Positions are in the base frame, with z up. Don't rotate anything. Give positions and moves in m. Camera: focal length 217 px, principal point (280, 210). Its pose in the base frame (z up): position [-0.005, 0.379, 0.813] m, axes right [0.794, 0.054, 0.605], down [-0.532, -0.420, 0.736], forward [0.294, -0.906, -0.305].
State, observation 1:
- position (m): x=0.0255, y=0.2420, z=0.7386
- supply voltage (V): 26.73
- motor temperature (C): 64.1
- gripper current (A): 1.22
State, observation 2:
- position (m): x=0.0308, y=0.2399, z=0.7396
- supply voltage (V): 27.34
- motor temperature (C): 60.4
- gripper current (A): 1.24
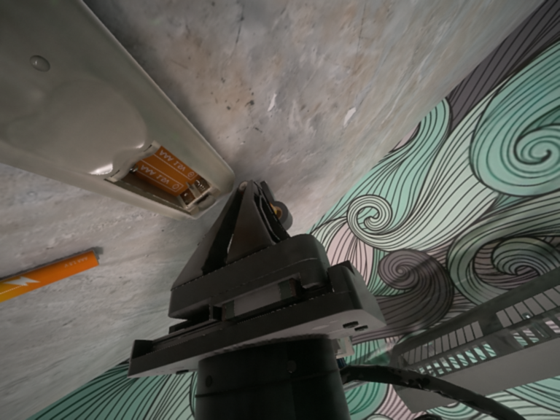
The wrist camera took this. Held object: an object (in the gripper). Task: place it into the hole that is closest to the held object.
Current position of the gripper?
x=0.0308, y=0.2399, z=0.7396
